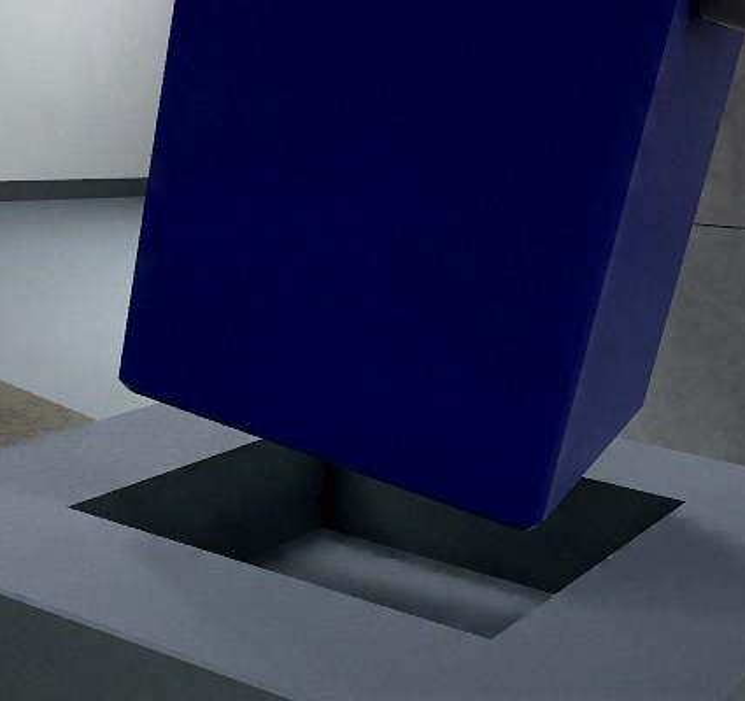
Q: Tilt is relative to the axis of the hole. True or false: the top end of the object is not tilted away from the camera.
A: True

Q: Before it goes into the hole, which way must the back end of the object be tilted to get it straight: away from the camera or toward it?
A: The back end must be tilted 6° away from the camera.

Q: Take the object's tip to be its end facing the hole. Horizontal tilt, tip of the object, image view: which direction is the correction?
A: Right

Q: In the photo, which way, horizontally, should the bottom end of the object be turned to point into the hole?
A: Right

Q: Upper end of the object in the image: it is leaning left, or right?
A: right

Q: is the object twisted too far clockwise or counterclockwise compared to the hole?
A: counterclockwise

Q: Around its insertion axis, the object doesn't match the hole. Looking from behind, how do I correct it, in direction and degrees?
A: Clockwise by 9°

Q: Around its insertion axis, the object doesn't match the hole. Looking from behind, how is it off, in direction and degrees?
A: Counter-clockwise by 9°
